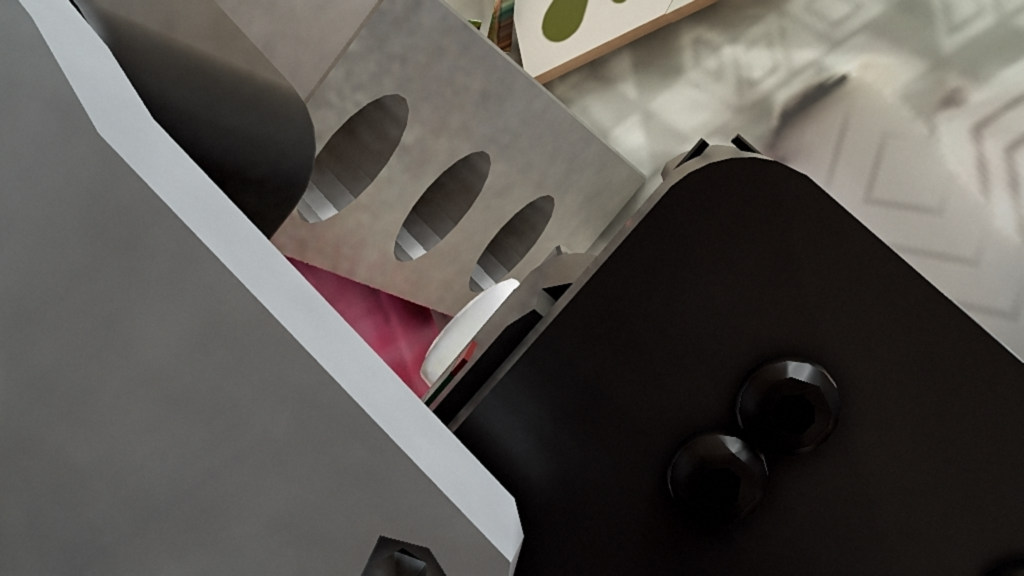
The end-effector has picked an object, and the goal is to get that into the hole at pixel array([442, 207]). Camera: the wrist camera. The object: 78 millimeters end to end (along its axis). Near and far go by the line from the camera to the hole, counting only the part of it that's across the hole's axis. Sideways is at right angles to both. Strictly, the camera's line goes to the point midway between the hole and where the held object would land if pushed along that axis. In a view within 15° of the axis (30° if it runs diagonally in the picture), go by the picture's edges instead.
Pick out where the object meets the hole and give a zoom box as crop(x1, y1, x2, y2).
crop(230, 100, 580, 450)
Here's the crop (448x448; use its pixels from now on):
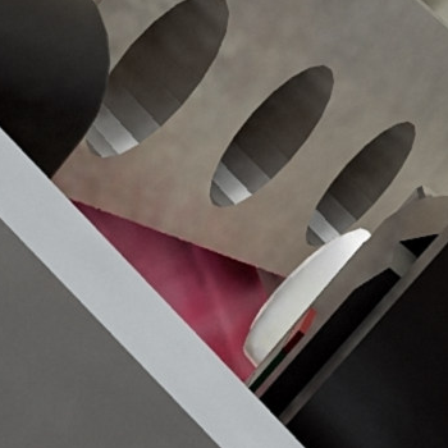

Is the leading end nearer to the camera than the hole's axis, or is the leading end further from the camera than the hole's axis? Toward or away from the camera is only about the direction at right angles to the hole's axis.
Further

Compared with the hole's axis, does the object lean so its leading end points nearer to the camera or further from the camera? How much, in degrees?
10° nearer

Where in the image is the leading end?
(299, 286)

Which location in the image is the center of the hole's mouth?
(271, 137)

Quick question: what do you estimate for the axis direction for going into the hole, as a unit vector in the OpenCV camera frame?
[-0.60, -0.61, 0.52]

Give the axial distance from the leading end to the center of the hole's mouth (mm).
18.5

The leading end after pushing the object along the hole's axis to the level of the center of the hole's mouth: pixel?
(229, 209)
